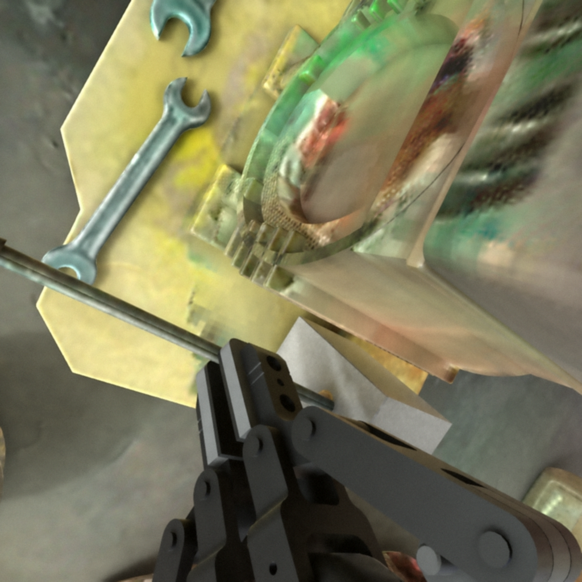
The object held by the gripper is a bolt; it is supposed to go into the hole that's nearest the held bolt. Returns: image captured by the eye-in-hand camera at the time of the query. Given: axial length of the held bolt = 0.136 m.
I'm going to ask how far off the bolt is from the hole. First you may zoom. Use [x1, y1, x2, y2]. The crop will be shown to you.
[280, 350, 380, 450]
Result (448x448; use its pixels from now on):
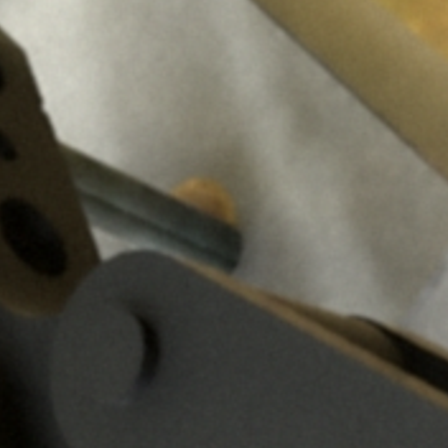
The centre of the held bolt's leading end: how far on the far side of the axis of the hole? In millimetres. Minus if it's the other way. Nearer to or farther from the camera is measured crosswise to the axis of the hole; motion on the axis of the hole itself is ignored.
-4.8
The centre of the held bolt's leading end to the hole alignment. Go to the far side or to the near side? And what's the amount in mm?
4.8 mm to the far side
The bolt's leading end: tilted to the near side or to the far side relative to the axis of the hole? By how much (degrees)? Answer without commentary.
0.3 degrees to the near side
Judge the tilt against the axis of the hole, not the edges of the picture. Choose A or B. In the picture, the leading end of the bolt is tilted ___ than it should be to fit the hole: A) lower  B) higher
A
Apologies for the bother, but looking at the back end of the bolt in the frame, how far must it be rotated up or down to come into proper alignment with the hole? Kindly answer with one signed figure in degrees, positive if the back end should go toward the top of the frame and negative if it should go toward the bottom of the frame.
-3.6°
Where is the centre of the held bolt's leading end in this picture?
x=220, y=252
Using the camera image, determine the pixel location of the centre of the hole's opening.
x=190, y=241
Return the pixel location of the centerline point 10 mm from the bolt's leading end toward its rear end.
x=148, y=219
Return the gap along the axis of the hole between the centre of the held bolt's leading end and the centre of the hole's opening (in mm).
0.2
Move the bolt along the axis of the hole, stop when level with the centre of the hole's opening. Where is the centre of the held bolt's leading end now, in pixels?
x=222, y=253
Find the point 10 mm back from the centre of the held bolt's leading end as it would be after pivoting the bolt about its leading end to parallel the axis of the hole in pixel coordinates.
x=146, y=225
